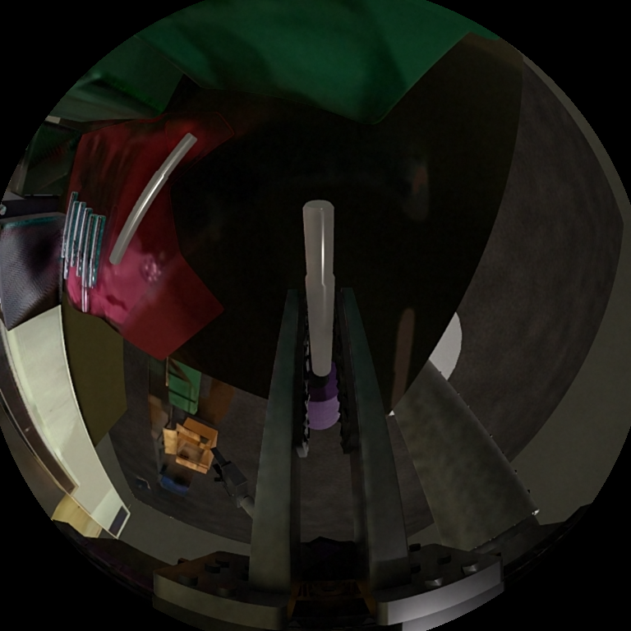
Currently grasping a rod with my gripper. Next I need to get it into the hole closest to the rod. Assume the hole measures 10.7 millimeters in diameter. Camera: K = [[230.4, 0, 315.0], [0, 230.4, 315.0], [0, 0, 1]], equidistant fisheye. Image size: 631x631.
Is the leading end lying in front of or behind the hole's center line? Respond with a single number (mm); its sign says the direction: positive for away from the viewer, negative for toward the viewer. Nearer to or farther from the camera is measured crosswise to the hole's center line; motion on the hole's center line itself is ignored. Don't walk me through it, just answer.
+3.6
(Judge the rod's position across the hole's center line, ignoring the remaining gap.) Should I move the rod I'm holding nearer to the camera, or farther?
I should move it nearer.
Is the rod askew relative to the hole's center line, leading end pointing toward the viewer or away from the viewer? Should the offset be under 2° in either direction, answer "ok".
away
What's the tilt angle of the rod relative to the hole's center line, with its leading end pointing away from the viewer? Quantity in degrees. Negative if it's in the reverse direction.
+6
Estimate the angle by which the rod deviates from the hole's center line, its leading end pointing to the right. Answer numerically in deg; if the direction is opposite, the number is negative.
0
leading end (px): [321, 369]
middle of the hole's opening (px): [317, 378]
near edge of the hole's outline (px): [317, 387]
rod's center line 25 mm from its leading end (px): [321, 340]
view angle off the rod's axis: 30°
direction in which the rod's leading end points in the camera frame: [0.03, 0.68, 0.73]
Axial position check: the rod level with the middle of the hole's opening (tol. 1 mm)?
no
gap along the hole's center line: 3.3 mm
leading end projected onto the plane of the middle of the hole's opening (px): [321, 372]
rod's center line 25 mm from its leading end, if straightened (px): [321, 336]
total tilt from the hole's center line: 6°
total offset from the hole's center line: 4.2 mm
